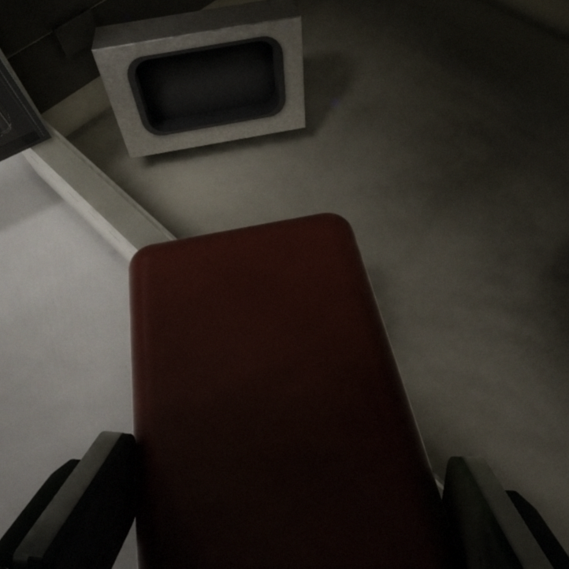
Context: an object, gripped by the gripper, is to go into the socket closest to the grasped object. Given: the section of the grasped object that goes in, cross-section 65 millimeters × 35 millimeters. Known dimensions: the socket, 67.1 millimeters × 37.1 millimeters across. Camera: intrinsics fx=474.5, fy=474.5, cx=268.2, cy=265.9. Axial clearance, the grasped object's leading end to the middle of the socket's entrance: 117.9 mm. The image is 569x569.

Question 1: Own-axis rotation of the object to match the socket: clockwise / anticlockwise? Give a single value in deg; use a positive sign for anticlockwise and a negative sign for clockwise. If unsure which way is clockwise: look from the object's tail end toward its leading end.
-1
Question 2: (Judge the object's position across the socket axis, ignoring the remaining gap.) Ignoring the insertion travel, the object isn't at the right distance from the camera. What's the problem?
It's too close to the camera.
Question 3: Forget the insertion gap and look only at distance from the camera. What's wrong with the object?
Too close to the camera.
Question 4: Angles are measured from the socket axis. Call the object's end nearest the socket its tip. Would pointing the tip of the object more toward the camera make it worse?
Yes
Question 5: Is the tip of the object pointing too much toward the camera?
Yes
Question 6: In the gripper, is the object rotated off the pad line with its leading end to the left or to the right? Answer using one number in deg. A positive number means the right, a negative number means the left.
-15
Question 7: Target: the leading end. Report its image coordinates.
(242, 250)
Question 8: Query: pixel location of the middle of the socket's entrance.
(210, 88)
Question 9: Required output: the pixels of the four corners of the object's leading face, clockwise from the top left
(135, 242), (336, 205), (331, 256), (161, 288)
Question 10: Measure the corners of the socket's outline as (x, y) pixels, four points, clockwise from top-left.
(129, 62), (275, 38), (280, 111), (152, 134)
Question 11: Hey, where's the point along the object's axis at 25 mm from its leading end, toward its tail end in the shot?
(255, 323)
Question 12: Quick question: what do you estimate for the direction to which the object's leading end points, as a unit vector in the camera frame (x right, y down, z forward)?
[-0.17, -0.85, 0.50]
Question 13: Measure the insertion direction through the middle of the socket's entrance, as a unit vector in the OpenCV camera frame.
[-0.17, -0.71, 0.68]
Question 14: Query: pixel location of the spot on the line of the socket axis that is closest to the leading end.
(243, 260)
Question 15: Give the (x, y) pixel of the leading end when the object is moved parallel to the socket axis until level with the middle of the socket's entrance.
(208, 79)
